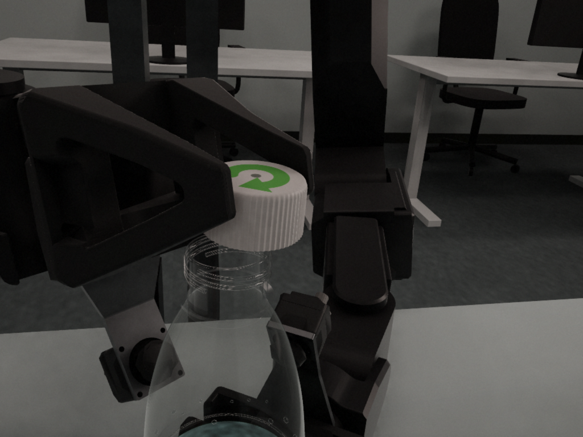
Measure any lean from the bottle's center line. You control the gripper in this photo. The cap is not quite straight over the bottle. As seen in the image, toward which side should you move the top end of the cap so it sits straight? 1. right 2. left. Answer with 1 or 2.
2
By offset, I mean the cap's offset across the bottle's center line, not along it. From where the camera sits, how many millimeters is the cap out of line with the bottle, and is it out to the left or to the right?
8 mm, to the right
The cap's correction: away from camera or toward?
Away from the camera.
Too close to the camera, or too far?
Too close.
